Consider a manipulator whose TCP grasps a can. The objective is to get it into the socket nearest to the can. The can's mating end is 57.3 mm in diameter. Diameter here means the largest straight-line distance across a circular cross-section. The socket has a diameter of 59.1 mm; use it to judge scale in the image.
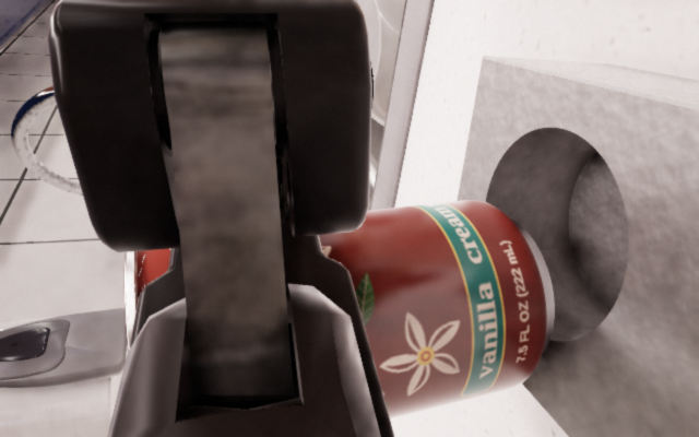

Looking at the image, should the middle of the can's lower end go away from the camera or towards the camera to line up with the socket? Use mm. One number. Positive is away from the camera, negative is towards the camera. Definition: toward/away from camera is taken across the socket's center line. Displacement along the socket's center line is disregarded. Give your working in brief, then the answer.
Leading end at [504, 288], socket at [542, 233]
Gap along the axis ≈ 1.7 mm
Pushed straight in, it lands at [508, 288]
Its miss has a component of 39.3 px away from the camera
Scale that way ≈ 2.11 px/mm
Offset = 39.3 / 2.11 = 18.6 mm
Answer: -18.6
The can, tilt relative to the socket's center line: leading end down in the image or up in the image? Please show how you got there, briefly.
Leading end at [504, 288]
30 mm back along its center line: [417, 303]
If it were straight, that would be at [416, 297]
The difference has a component of 6.6 px down in the image
At about 3.46 px/mm, that's 6.6 / 3.46 = 1.9 mm
Its rear end leans asin(1.9 / 30) = 4° that way, so its leading end points up in the image
Answer: up
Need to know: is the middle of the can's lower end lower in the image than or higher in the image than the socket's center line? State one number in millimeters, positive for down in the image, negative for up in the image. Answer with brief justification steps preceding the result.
Leading end at [504, 288], socket at [542, 233]
Gap along the axis ≈ 1.7 mm
Pushed straight in, it lands at [508, 288]
Its miss has a component of 51.4 px down in the image
Scale that way ≈ 3.4 px/mm
Offset = 51.4 / 3.4 = 15.1 mm
Answer: 15.1
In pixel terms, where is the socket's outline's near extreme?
[627, 220]
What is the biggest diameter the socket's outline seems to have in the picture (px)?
214 px
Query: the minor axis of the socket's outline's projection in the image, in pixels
144 px
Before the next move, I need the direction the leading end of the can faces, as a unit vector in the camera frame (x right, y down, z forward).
[0.94, -0.10, 0.31]
